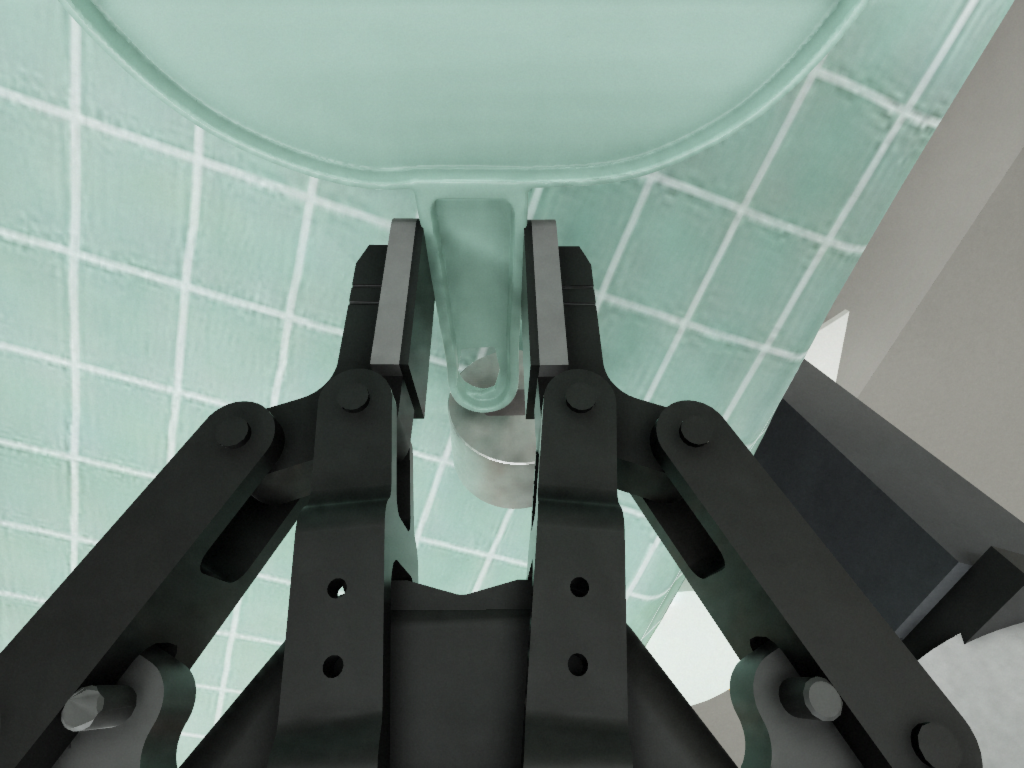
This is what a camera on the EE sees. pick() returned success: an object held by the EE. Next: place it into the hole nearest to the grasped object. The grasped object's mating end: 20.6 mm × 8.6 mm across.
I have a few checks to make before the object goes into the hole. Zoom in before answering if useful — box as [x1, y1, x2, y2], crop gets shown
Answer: [320, 220, 580, 480]
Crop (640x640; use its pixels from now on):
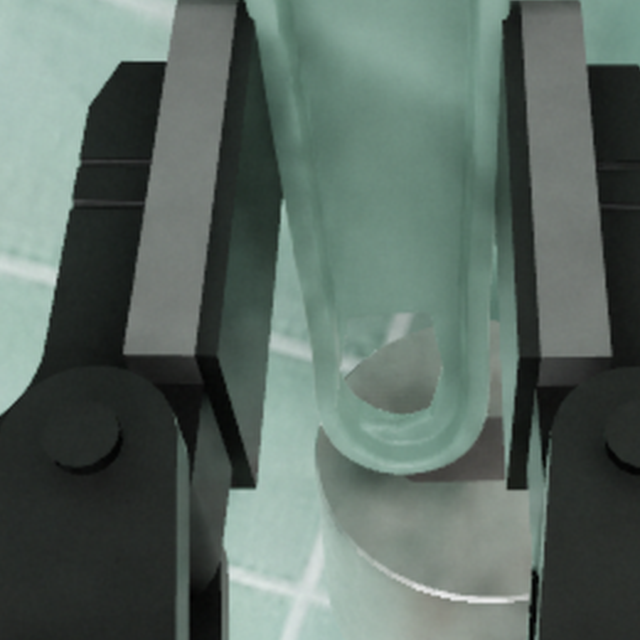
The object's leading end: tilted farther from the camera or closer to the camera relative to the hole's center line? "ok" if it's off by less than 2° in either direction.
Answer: ok
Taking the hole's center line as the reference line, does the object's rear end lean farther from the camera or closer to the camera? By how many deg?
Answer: 1° closer
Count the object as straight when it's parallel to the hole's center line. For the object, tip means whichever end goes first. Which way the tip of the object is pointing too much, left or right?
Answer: It points too much to the right.
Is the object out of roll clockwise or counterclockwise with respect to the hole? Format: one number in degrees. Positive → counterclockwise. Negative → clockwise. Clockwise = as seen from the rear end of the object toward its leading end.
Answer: -1
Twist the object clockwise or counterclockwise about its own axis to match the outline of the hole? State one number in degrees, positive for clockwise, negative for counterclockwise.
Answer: -1
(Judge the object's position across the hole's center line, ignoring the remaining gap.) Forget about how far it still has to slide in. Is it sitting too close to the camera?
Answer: Yes
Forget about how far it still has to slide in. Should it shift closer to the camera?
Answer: No
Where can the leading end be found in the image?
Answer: [404, 451]
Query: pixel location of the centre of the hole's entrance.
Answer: [486, 448]
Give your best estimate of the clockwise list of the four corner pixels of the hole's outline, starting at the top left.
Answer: [401, 418], [568, 416], [574, 480], [401, 482]
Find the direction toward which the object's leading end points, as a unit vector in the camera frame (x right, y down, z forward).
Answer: [-0.01, 0.58, 0.81]
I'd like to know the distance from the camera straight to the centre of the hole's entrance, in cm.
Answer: 17.1 cm
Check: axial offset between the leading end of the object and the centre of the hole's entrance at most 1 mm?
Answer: Yes
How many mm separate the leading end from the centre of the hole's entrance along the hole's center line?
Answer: 0.5 mm
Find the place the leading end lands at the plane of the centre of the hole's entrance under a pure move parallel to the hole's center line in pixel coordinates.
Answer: [404, 453]
